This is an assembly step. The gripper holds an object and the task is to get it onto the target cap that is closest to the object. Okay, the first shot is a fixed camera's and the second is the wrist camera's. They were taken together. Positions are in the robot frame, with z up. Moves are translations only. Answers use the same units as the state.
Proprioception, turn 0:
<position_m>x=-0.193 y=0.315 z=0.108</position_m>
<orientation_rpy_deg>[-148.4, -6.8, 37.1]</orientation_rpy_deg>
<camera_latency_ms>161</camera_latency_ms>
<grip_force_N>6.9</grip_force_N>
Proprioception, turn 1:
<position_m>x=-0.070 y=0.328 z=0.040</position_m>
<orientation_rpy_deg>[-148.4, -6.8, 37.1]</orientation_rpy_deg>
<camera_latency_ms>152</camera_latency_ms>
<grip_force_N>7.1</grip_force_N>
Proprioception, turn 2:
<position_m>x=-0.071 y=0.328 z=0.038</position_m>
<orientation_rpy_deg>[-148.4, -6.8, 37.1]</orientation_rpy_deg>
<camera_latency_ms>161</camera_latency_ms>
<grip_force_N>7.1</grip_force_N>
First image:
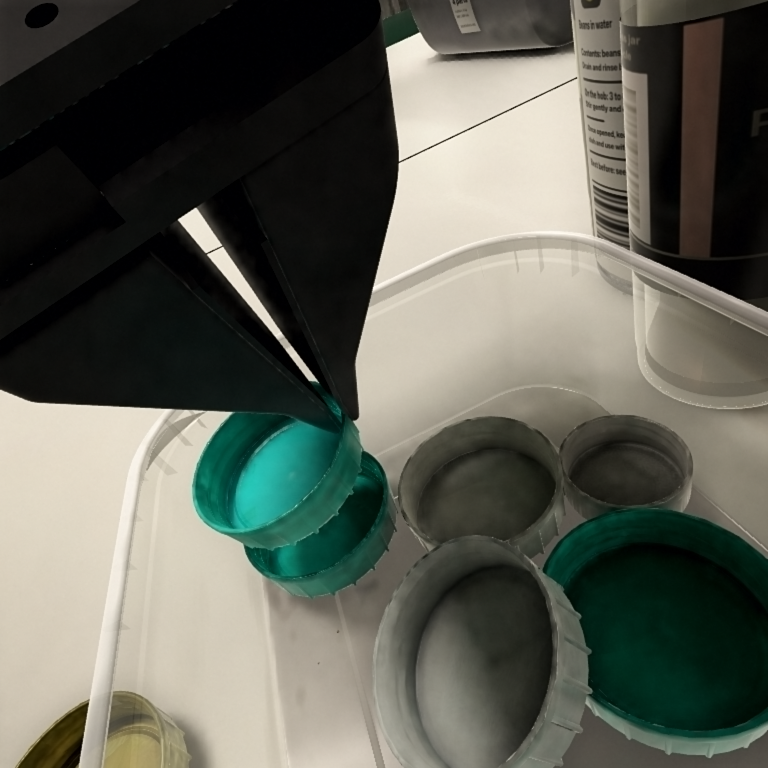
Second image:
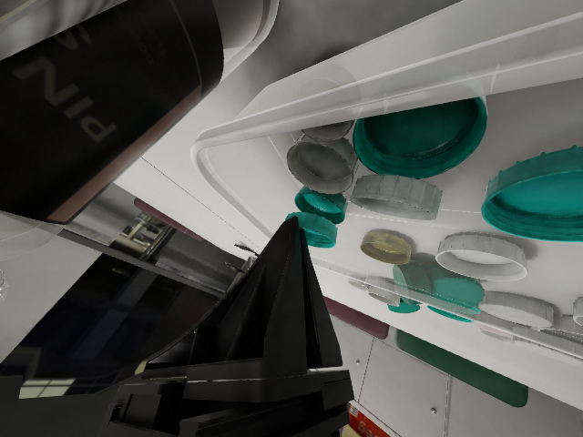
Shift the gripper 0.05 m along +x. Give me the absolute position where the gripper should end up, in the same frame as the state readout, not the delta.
x=-0.021 y=0.328 z=0.038
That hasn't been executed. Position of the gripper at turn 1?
x=-0.070 y=0.328 z=0.040
